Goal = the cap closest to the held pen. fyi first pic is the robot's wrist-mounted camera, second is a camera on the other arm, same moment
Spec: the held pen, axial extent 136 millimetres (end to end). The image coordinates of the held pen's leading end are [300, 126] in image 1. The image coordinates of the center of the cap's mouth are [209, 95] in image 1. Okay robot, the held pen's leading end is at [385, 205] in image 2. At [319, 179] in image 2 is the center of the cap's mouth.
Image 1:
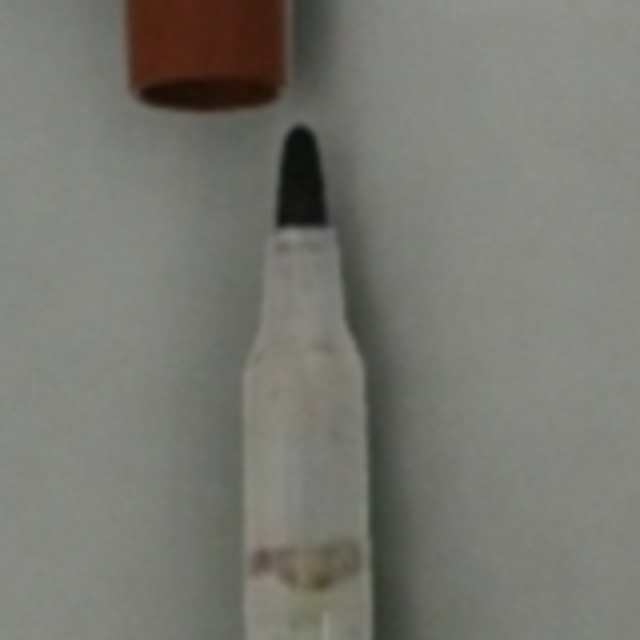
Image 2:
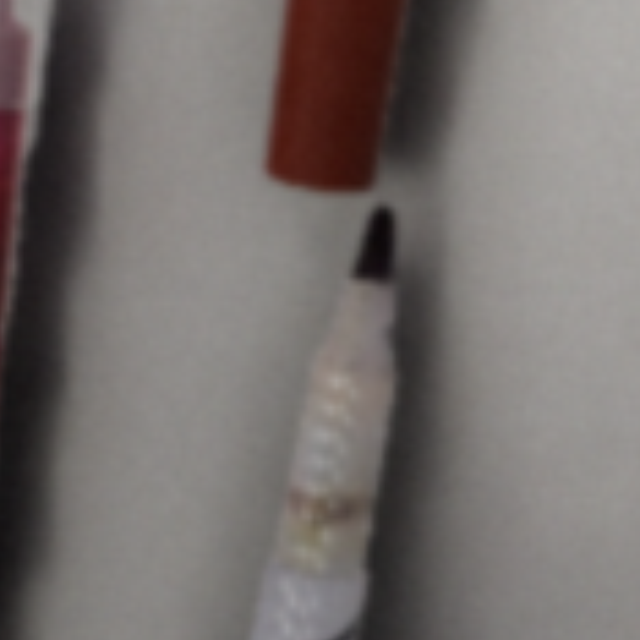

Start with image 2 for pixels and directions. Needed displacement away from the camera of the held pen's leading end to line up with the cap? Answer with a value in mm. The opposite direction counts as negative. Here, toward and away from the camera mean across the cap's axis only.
0.3
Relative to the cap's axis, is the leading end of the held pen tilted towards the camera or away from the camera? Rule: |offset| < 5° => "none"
none
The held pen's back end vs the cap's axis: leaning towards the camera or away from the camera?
Towards
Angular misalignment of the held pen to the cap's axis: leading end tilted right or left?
Right
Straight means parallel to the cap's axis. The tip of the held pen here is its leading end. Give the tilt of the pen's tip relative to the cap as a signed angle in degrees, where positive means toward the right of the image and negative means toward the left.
+2°
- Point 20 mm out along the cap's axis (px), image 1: [217, 402]
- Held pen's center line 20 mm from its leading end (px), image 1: [305, 423]
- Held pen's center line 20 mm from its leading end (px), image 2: [348, 405]
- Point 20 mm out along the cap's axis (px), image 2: [291, 377]
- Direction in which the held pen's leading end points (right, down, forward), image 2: [0.18, -0.96, -0.21]
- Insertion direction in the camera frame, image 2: [0.14, -0.95, -0.27]
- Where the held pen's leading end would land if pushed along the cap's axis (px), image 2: [387, 190]
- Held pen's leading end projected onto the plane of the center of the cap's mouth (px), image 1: [299, 102]
